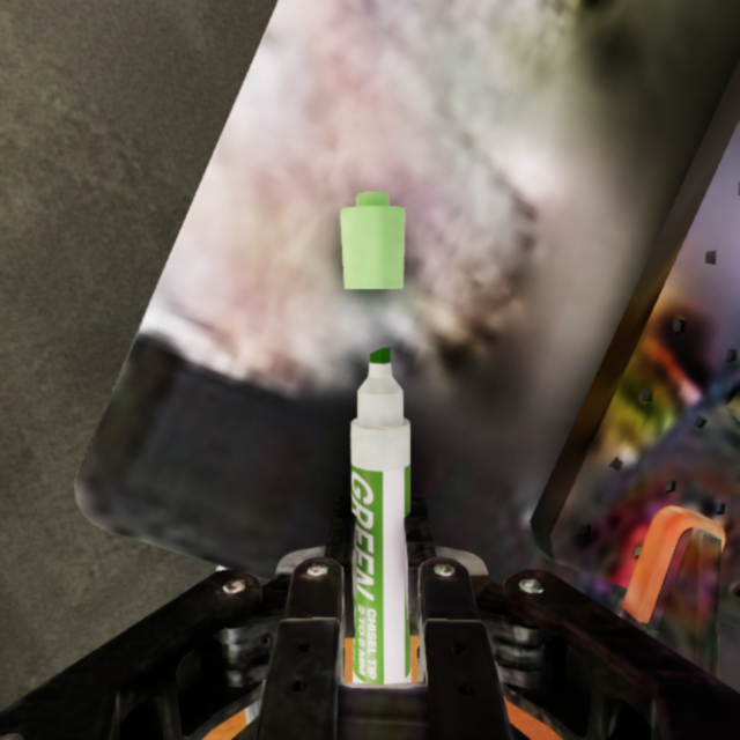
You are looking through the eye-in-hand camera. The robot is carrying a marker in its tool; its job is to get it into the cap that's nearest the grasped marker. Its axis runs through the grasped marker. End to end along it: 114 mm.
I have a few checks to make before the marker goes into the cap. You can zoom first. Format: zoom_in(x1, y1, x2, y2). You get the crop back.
zoom_in(270, 260, 480, 470)
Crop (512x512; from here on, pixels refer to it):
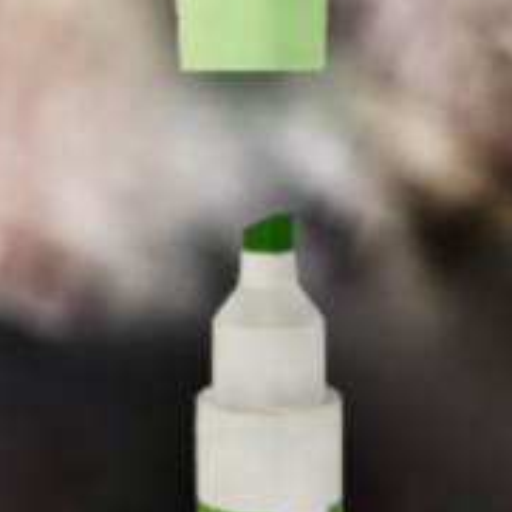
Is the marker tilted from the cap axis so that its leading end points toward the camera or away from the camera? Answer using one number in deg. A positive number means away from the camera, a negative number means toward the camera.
0
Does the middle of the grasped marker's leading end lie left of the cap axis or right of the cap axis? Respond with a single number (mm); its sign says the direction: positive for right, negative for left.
1.9
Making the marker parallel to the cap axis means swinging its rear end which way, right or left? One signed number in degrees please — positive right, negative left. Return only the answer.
1
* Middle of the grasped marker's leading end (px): [271, 212]
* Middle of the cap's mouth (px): [252, 69]
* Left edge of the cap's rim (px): [196, 70]
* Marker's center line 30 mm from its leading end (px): [272, 465]
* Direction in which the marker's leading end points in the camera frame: [-0.01, -0.99, -0.15]
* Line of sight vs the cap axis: 90 degrees
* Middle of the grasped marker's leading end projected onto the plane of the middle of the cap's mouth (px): [269, 69]
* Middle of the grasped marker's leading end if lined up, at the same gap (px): [255, 205]
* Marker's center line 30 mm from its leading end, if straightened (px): [275, 466]
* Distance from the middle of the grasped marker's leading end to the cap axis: 9.6 mm
